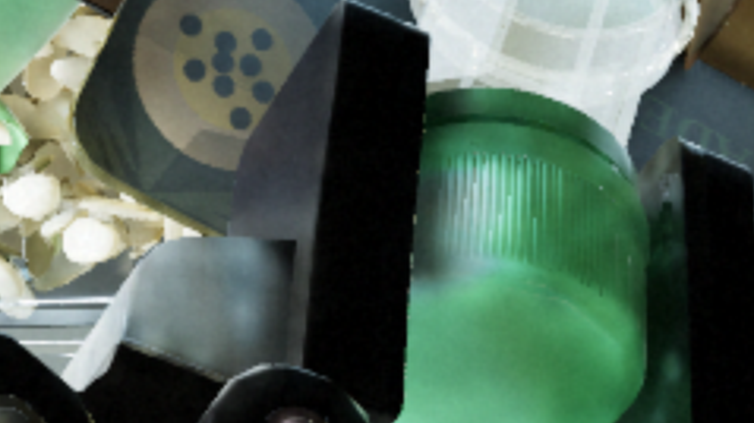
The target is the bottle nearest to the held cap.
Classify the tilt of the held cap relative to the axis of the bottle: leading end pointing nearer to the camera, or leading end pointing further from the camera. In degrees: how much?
further, 10 degrees
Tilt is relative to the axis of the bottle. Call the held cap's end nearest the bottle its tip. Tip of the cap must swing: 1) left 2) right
2
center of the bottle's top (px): (498, 142)
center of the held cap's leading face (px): (487, 192)
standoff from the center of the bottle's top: 5.5 mm
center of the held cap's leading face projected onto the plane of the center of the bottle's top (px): (504, 140)
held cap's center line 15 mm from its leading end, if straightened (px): (436, 345)
